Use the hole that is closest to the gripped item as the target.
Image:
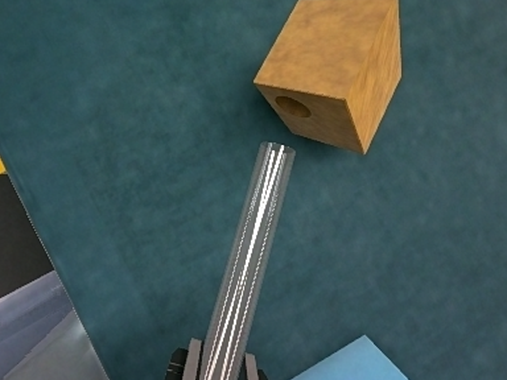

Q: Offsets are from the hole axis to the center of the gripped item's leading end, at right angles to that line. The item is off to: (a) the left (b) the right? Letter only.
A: b
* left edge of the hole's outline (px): (275, 98)
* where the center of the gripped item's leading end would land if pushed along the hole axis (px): (299, 106)
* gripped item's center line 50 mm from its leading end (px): (253, 238)
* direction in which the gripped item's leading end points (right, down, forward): [0.28, -0.94, 0.18]
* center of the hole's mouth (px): (292, 107)
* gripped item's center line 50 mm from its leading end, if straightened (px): (235, 230)
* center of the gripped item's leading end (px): (278, 147)

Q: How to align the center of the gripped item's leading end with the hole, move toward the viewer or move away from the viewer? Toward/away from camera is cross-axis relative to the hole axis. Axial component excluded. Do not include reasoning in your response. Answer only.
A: away

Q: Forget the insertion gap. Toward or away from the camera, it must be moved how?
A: Away from the camera
